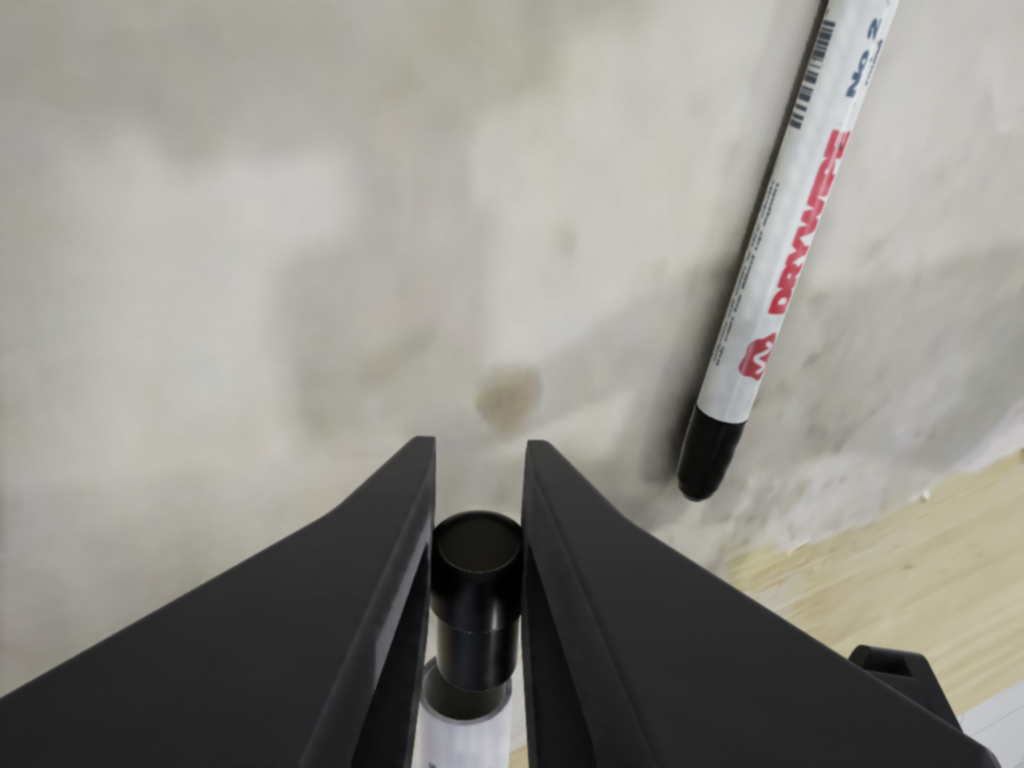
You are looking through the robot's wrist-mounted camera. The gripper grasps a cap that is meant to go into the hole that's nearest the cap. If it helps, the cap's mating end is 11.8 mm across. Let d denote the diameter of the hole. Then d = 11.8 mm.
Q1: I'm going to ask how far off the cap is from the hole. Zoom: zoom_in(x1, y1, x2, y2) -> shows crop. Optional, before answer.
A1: zoom_in(290, 428, 630, 768)
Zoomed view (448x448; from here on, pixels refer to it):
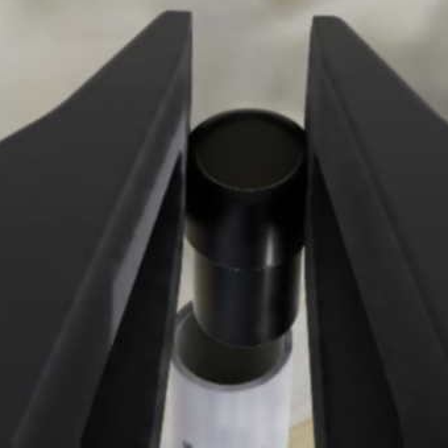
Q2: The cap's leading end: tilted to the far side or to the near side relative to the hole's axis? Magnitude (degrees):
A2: Far side, 3°
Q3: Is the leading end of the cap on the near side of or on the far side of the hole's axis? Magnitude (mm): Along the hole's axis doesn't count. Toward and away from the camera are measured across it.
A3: Far side, 1.9 mm
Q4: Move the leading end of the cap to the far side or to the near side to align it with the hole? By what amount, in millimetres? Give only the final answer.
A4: Near side, 1.9 mm
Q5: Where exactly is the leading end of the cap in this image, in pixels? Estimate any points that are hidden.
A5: [246, 305]
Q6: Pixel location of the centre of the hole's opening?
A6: [230, 337]
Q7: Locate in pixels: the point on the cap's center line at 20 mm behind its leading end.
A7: [248, 178]
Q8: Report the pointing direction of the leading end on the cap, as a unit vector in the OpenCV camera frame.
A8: [-0.03, 0.82, 0.57]
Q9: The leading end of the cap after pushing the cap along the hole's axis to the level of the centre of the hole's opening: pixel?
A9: [245, 323]
